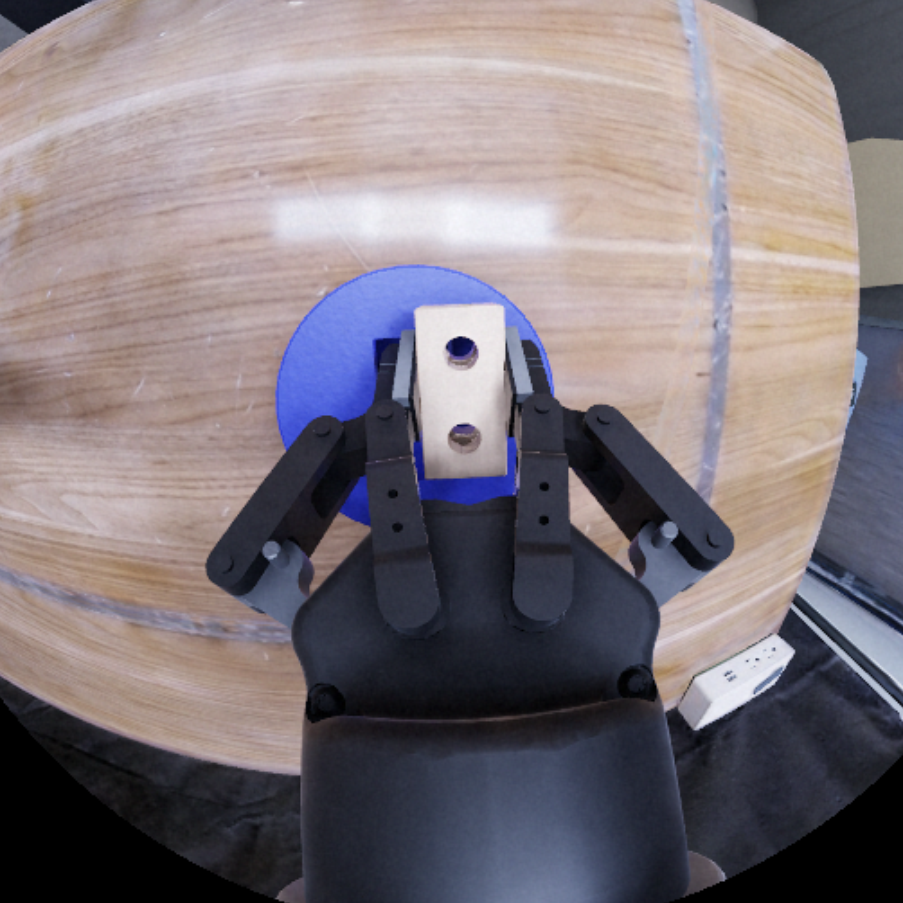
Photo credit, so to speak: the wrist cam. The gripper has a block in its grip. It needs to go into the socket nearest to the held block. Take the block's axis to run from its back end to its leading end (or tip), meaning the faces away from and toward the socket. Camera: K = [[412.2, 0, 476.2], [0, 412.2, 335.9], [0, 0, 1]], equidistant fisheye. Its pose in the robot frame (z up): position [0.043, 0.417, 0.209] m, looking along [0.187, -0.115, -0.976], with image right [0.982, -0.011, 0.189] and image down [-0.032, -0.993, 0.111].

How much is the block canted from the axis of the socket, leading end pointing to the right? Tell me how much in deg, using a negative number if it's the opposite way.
7

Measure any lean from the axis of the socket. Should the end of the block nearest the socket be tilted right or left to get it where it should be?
left

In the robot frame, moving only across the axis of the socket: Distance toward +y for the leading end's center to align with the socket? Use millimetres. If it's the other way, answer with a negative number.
-14

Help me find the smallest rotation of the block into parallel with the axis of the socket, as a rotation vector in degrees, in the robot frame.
[0, 7, 0]

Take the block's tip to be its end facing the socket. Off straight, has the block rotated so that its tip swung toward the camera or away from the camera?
Away from the camera

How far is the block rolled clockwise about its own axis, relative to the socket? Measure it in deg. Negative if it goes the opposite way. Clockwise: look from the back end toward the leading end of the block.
1

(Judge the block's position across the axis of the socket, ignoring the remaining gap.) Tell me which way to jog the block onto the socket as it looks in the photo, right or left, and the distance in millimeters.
Left, 22 millimeters

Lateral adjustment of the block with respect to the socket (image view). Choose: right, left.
Left

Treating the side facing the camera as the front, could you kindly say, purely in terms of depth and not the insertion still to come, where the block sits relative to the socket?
In front of it

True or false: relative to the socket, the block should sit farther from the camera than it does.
True

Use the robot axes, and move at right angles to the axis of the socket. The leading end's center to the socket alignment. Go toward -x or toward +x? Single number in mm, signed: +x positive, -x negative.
-18
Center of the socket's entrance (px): (417,412)
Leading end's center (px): (460,378)
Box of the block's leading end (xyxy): [421, 302, 497, 449]
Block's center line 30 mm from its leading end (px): (462,397)
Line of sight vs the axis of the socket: 17°
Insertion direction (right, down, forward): [-0.19, -0.11, 0.98]

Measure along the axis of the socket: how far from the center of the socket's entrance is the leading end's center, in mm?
Can't tell exactly from this far: about 0 to 18 mm. A closer look would help.
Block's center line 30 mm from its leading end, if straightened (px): (474,397)
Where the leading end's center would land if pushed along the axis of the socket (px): (459,377)
